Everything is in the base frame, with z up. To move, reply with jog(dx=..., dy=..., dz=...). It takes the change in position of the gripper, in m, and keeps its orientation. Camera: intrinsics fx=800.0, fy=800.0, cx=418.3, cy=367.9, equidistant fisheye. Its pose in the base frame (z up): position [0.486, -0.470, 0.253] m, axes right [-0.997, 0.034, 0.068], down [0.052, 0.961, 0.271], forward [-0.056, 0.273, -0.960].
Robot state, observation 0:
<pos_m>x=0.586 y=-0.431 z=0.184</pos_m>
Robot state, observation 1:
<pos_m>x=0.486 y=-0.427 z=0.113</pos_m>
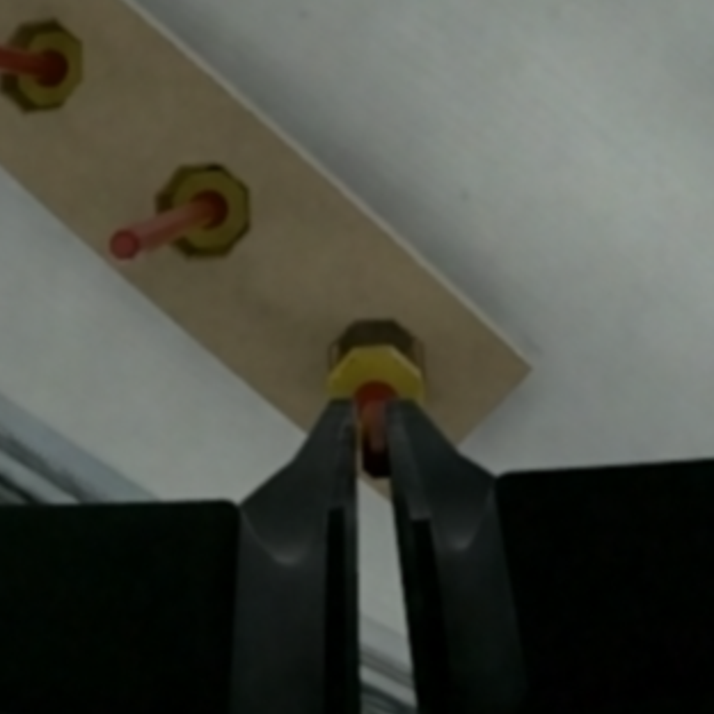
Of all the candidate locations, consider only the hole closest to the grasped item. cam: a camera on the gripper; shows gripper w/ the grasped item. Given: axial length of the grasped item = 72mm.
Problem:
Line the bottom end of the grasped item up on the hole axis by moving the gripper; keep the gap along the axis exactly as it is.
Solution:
jog(dx=-0.001, dy=0.001, dz=0.000)
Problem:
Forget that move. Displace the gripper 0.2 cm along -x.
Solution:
jog(dx=-0.002, dy=0.000, dz=0.000)
